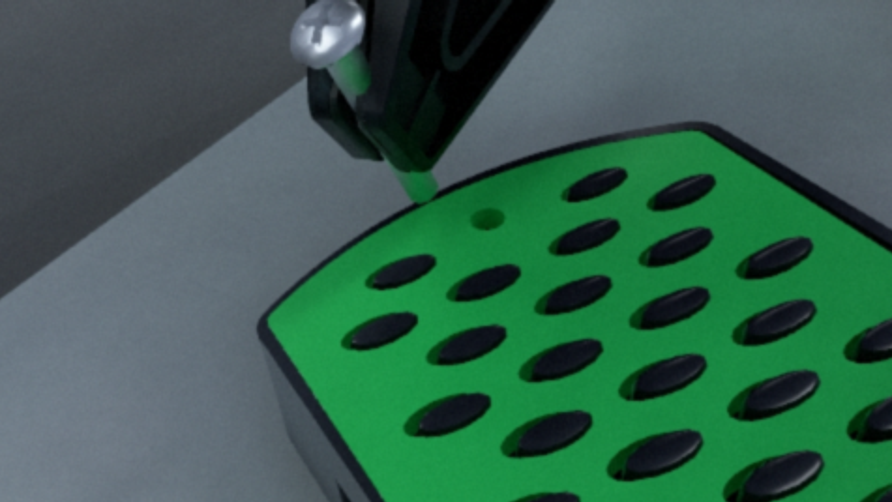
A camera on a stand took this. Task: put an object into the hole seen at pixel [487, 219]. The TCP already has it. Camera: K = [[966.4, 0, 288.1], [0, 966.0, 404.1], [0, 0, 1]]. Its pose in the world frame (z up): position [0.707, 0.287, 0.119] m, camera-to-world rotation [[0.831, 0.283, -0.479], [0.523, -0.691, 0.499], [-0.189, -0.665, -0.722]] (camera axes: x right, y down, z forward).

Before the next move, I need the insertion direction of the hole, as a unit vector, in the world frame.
[0.00, 0.00, -1.00]

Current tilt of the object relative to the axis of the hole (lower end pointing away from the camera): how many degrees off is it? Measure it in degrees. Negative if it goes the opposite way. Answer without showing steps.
20

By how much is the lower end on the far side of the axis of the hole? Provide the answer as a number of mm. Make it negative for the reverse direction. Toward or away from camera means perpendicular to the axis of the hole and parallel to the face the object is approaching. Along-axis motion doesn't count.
2

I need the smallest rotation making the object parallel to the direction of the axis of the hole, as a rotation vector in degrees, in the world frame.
[-24, 3, 0]

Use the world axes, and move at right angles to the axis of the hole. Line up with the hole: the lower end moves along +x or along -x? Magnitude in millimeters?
+x, 7 mm

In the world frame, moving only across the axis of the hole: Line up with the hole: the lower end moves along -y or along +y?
+y

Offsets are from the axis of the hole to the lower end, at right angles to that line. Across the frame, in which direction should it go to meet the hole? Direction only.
right

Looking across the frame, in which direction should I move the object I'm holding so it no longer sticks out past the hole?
To the right.
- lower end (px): [423, 189]
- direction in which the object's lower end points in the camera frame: [0.43, 0.33, 0.84]
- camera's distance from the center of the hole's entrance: 12.4 cm
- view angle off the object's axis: 37°
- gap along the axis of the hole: 4 mm
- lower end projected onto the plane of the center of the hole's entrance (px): [426, 217]
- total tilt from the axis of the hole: 25°
